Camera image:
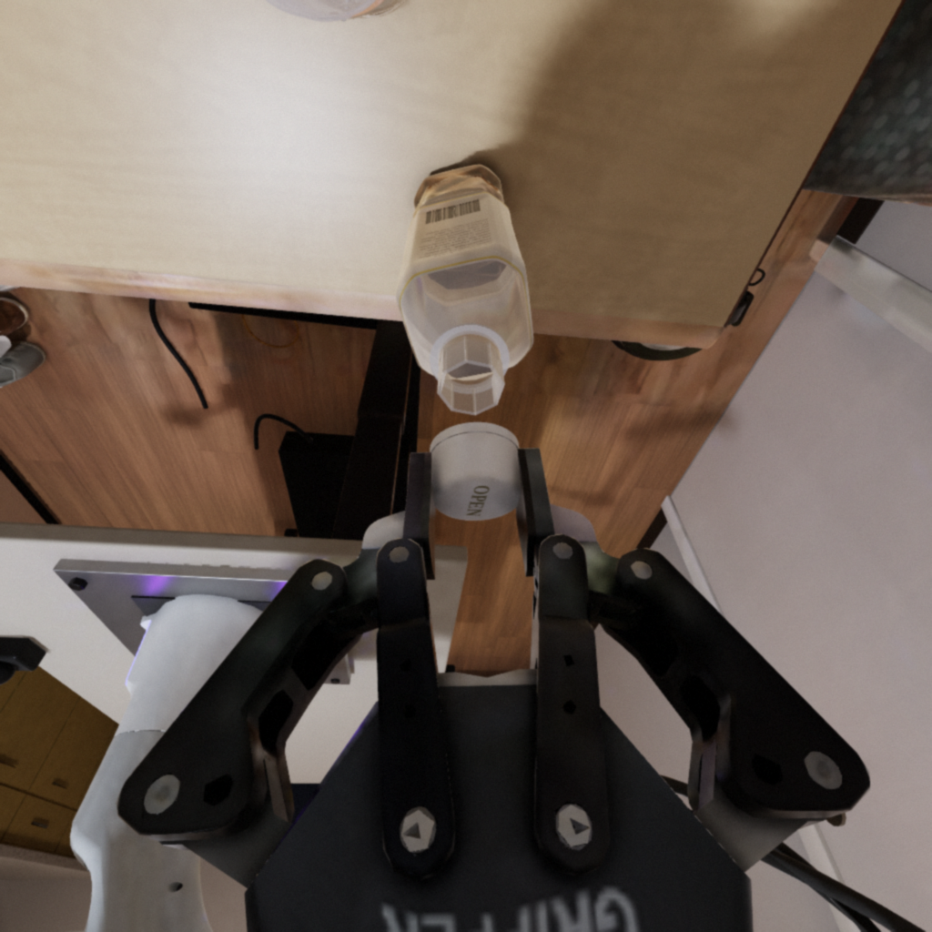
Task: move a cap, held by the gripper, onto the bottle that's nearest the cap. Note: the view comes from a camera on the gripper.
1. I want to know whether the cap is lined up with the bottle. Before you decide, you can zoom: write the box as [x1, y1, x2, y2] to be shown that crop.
[320, 290, 580, 550]
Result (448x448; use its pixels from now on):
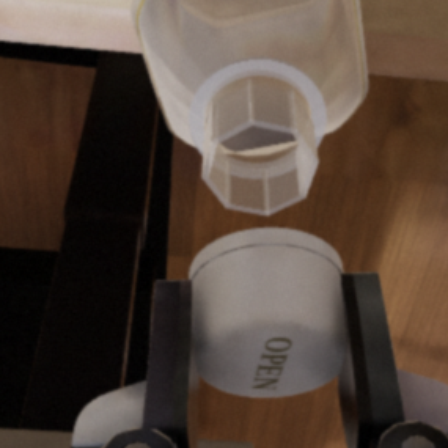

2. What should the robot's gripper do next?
Tilt the cap's tail end 11.2° nearer to the camera, pivoting on its leading end. Move the cap 7.0 mm nearer to the camera. Then slide it straight on.

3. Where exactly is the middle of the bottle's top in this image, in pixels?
(259, 170)

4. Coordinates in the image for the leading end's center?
(265, 274)

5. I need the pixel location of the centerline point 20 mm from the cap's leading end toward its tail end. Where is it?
(270, 360)

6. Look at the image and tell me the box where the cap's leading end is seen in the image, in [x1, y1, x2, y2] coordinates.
[189, 225, 342, 316]

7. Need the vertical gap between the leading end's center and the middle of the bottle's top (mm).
26.4 mm

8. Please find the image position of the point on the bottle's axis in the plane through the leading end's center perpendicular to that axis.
(262, 248)

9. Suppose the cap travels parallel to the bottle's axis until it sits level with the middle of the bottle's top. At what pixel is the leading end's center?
(262, 195)
